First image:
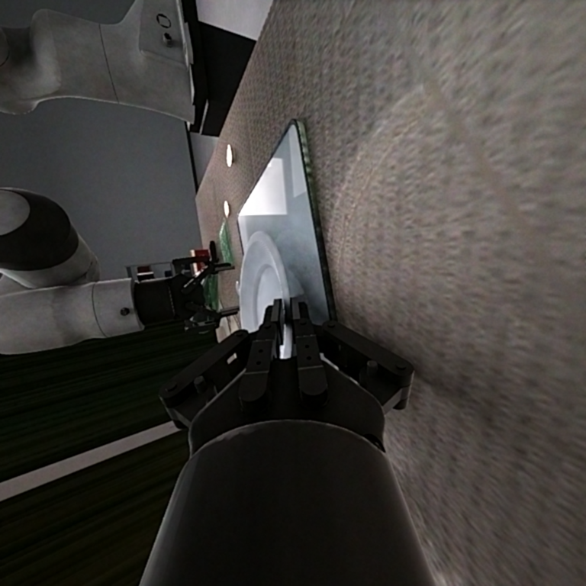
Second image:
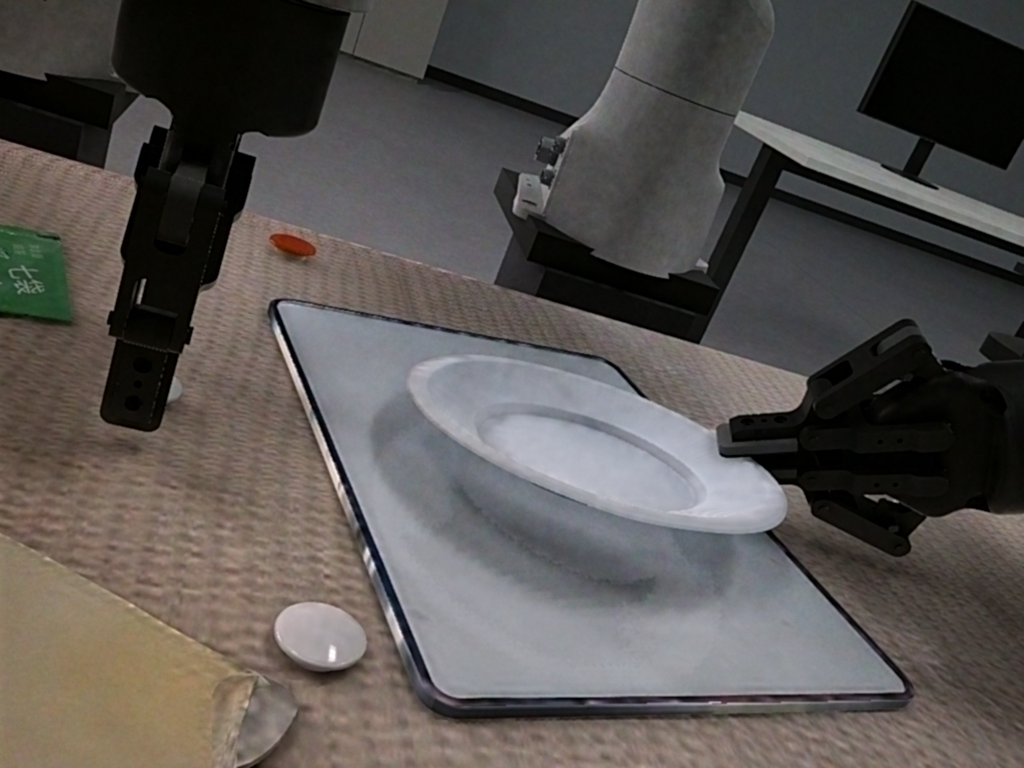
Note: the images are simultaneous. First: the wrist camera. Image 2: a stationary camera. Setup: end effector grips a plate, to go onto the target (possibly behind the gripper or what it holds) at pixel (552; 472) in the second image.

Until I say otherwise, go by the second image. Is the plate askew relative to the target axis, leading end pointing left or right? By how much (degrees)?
Right, 4 degrees
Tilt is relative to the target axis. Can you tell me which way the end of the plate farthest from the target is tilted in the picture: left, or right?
Left
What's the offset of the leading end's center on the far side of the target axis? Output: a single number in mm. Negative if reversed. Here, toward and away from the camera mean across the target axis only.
-6.1
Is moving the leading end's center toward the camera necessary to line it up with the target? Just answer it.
No
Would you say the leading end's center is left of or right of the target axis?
Right
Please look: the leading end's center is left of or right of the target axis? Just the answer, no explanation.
Right
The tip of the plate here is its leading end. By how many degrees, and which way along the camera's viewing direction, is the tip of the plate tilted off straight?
6° toward the camera
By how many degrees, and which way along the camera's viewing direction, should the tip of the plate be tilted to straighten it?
6° away from the camera
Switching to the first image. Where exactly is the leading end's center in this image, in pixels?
(269, 311)
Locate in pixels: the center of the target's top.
(276, 299)
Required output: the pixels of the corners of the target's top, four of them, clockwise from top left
(295, 116), (357, 468), (267, 385), (237, 217)
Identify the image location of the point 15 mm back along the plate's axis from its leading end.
(257, 312)
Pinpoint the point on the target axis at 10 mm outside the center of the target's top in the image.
(269, 301)
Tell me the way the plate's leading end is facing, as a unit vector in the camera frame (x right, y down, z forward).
[0.90, -0.04, 0.44]
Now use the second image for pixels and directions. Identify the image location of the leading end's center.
(586, 463)
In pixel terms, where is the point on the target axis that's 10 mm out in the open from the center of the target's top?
(560, 454)
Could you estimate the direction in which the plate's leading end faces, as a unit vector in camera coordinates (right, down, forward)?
[-0.30, 0.91, 0.27]
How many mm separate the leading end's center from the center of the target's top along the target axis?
14.3 mm
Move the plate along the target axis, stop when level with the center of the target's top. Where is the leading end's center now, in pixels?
(575, 488)
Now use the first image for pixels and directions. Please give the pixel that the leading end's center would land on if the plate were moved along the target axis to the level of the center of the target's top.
(280, 309)
